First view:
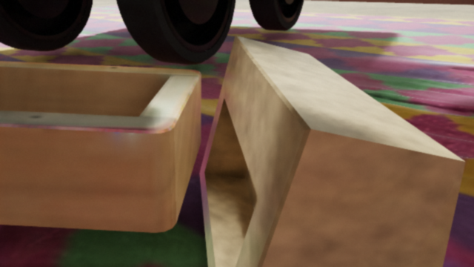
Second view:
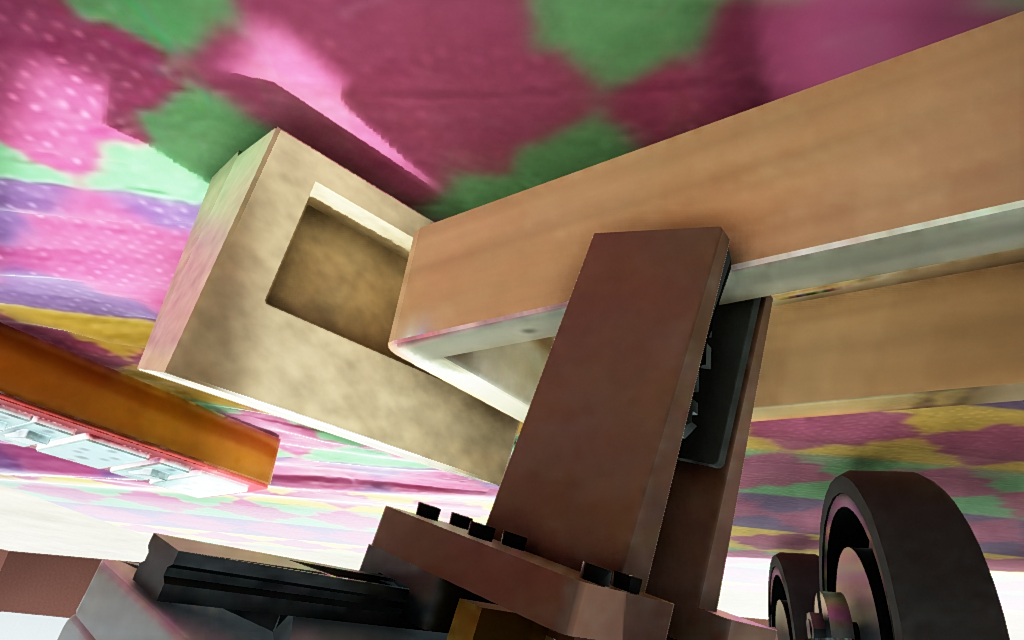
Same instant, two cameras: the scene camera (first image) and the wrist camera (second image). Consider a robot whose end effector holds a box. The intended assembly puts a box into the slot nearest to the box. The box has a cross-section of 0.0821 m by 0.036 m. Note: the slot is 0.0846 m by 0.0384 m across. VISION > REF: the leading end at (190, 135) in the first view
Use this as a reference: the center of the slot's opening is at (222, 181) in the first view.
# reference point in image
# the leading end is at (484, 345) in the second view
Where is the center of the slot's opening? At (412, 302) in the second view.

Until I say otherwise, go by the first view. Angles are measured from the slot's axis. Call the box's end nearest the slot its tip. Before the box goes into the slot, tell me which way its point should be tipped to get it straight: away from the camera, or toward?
Away
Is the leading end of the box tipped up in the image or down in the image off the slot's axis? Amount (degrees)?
8° up
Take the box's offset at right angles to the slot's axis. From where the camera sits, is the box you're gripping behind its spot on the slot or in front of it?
Behind
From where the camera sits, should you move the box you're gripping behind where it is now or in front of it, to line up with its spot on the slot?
In front
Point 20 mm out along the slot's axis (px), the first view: (168, 171)
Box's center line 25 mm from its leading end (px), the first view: (130, 133)
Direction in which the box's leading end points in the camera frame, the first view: [1.00, 0.05, -0.02]
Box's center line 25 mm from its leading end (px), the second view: (549, 333)
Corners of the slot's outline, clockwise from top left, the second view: (315, 181), (523, 301), (492, 402), (263, 302)
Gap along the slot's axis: 12.8 mm
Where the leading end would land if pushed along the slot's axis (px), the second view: (461, 345)
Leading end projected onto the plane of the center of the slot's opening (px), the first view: (220, 141)
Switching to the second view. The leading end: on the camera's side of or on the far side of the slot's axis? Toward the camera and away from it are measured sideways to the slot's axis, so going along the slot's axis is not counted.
Far side
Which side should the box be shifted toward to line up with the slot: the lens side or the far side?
the lens side
